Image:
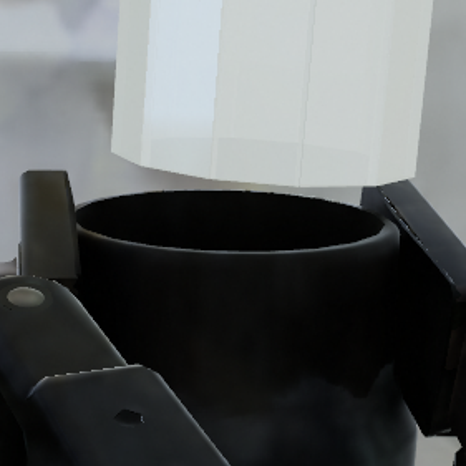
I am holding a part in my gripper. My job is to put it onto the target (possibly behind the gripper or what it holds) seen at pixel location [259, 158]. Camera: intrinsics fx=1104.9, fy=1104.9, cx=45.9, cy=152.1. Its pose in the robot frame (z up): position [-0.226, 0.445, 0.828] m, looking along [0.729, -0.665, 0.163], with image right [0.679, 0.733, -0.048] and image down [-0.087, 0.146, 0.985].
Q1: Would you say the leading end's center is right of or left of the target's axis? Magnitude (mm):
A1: left, 4.2 mm
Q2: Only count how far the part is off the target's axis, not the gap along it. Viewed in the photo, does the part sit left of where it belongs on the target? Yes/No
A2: Yes
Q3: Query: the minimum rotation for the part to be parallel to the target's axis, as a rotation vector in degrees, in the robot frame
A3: [3, -1, 0]
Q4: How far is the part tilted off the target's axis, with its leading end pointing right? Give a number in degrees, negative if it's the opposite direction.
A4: -3
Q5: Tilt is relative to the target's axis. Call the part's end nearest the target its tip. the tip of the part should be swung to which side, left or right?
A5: right
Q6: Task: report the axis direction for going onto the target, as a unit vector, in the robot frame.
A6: [0.00, 0.00, -1.00]
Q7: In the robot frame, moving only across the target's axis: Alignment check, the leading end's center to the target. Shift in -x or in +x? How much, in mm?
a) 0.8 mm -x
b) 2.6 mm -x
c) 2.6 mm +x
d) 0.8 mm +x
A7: c
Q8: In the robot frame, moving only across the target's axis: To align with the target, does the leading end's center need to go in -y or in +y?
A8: +y
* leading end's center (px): (225, 216)
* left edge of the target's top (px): (112, 147)
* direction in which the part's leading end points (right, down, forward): [-0.01, -0.99, -0.14]
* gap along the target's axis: 8.5 mm
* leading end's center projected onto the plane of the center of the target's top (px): (229, 156)
